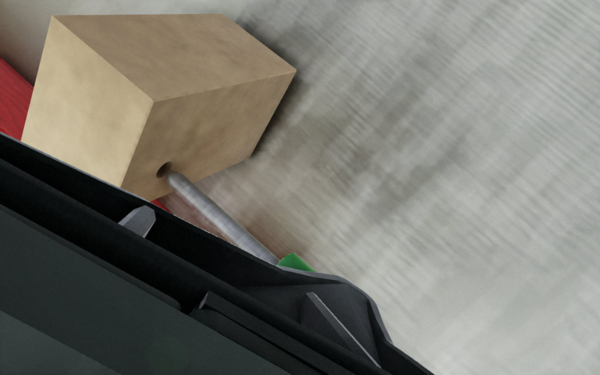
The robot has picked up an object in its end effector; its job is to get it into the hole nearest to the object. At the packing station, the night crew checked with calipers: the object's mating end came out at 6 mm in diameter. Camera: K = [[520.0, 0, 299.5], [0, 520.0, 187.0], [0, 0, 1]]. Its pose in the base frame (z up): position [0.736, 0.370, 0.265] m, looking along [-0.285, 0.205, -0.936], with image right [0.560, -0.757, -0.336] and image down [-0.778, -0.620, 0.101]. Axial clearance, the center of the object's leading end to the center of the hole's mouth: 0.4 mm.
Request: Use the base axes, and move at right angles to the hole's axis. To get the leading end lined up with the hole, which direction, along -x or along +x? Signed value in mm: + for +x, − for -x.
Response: 1
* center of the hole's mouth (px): [164, 169]
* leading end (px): [168, 173]
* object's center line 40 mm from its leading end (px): [257, 253]

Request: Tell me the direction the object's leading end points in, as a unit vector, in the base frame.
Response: [-0.02, 1.00, -0.07]
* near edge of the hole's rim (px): [160, 166]

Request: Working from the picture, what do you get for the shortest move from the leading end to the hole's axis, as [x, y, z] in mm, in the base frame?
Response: [1.4, 0.0, 3.0]
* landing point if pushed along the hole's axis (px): [167, 172]

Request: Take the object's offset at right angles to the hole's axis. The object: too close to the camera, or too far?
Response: Too far
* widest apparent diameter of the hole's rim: 21 px
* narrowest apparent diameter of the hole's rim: 9 px

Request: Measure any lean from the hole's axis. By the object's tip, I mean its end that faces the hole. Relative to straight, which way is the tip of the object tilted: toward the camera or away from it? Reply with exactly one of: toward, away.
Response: away

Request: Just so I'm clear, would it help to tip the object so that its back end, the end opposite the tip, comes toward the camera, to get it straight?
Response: No
